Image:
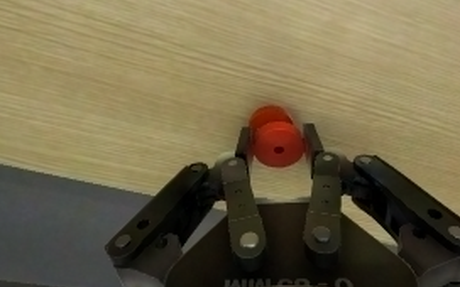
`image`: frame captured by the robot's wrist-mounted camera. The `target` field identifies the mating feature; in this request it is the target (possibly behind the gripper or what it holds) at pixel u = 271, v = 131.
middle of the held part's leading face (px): (278, 141)
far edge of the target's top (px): (275, 150)
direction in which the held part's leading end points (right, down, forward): [0.00, -0.54, 0.84]
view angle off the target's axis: 28.9°
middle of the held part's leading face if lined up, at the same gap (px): (273, 141)
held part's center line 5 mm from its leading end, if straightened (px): (278, 144)
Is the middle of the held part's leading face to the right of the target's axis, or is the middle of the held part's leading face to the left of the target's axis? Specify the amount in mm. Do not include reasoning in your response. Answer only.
3.5 mm right
